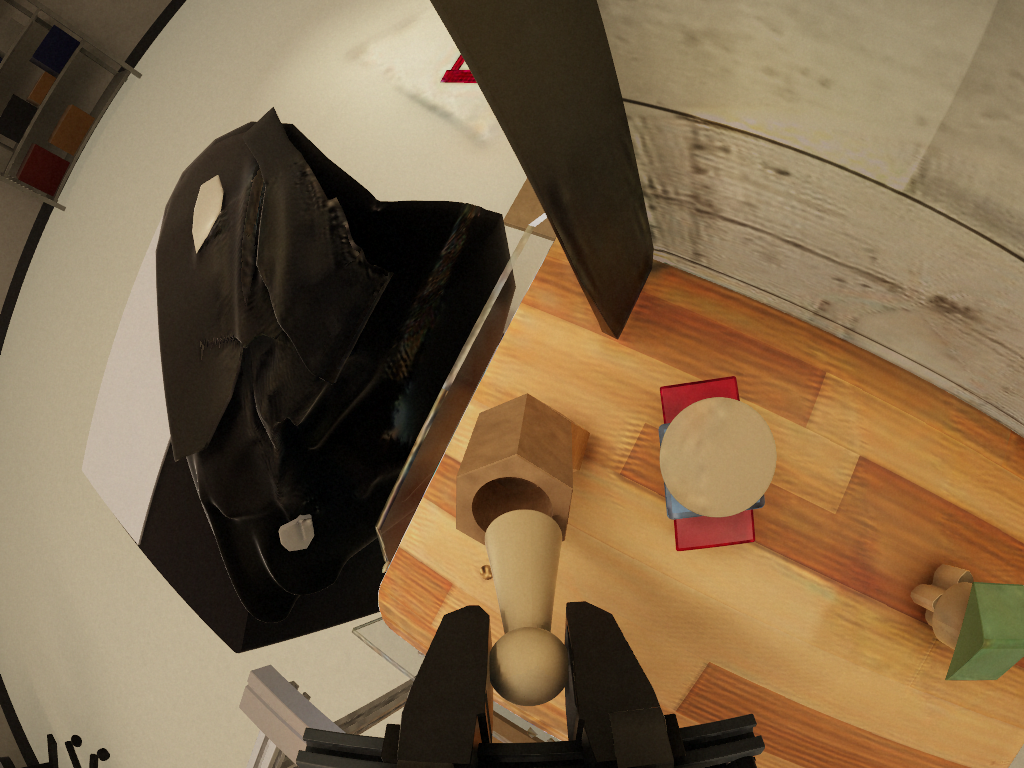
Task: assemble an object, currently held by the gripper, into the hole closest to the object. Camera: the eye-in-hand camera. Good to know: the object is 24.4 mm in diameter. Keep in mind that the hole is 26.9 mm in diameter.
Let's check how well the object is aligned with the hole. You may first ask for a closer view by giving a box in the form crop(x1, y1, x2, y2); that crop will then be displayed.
crop(370, 390, 730, 750)
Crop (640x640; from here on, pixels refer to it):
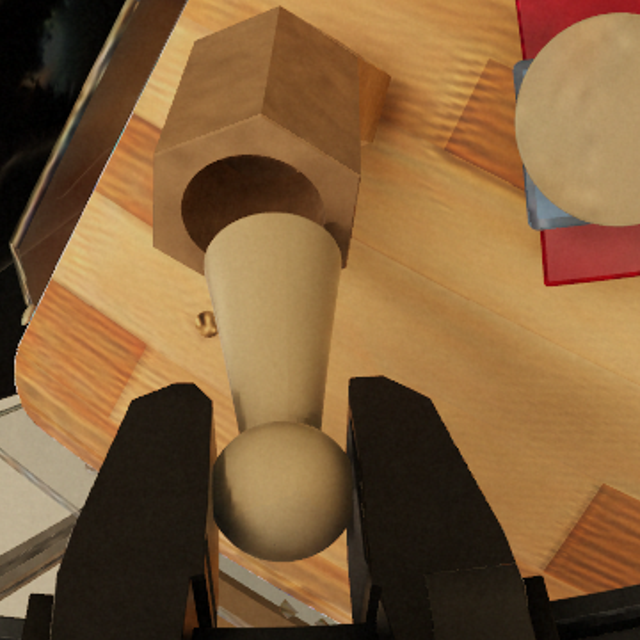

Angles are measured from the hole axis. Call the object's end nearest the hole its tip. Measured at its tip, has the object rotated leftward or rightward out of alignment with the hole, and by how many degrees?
Leftward, 6.1°

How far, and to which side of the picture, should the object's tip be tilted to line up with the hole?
6.1° to the right
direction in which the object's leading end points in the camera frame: [-0.01, -0.39, 0.92]

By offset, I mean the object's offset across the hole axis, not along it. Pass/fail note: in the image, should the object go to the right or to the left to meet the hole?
To the left

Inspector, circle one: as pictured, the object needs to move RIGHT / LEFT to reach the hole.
Left

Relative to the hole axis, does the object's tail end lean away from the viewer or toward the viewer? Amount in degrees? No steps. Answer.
0.7 degrees away
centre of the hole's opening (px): (252, 215)
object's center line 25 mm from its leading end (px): (277, 366)
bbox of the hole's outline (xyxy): [180, 155, 324, 270]
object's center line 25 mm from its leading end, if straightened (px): (260, 364)

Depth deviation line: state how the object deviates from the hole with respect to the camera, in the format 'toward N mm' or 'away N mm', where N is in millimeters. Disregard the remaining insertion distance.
away 2.7 mm

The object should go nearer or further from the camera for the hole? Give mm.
Nearer, 2.7 mm.
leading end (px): (272, 264)
